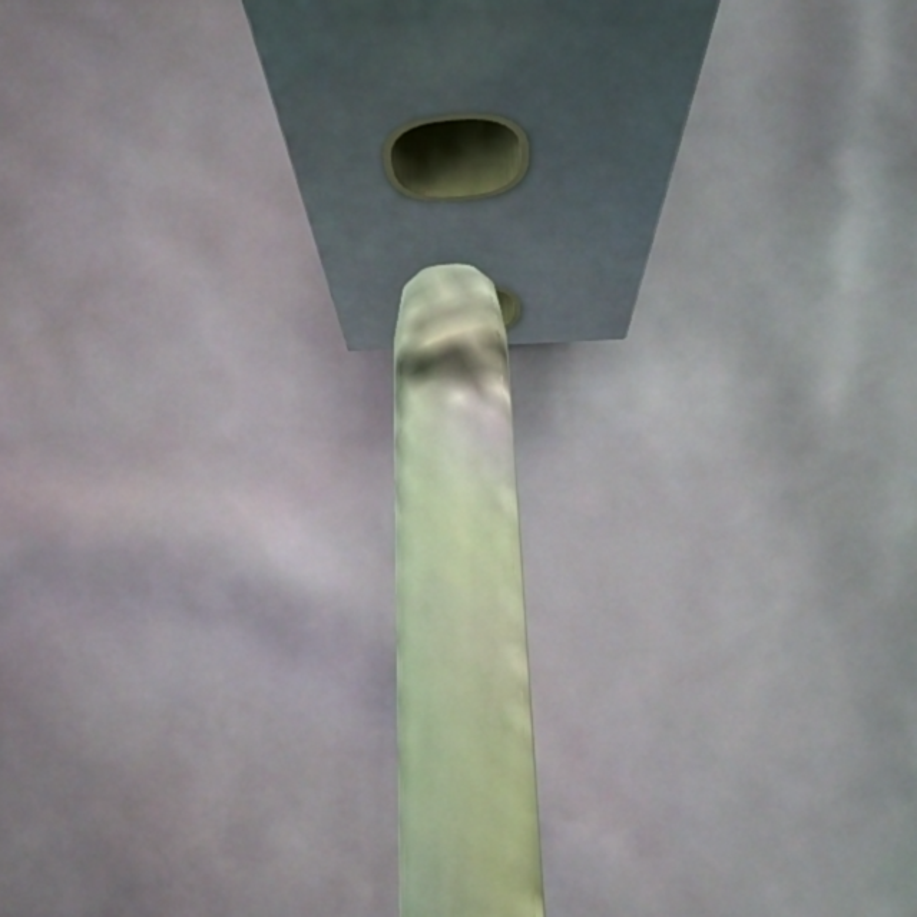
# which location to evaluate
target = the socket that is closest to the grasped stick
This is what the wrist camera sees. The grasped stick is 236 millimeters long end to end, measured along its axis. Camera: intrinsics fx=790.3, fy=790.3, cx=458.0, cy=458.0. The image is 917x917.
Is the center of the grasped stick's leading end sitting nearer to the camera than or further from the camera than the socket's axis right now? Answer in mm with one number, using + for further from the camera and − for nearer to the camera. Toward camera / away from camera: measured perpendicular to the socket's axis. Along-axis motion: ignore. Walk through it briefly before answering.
Leading end at (448, 276), socket at (456, 160)
Gap along the axis ≈ 21.3 mm
Pushed straight in, it lands at (445, 158)
Its miss has a component of 1.9 px nearer to the camera
Scale that way ≈ 5.22 px/mm
Offset = 1.9 / 5.22 = 0.4 mm
Answer: -0.4
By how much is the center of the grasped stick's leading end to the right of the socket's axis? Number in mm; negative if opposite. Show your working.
Leading end at (448, 276), socket at (456, 160)
Gap along the axis ≈ 21.3 mm
Pushed straight in, it lands at (445, 158)
Its miss has a component of 11.1 px to the left
Scale that way ≈ 6.84 px/mm
Offset = 11.1 / 6.84 = 1.6 mm
Answer: -1.6
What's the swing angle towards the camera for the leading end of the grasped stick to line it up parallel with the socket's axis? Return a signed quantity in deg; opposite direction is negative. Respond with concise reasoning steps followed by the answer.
If it were straight, the grasped stick would be seen about 52° from end-on
It's seen about 58° from end-on
Its back end leans 58 - 52 = 6° further from the camera, so its leading end points nearer to the camera
Answer: -6
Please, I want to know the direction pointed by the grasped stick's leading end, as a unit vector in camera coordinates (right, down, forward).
[-0.04, -0.94, 0.33]
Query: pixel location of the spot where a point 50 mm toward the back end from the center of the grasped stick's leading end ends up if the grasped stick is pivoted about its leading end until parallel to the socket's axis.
(458, 651)
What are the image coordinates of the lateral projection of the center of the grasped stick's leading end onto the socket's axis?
(460, 278)
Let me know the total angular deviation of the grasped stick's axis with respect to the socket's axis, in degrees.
5°
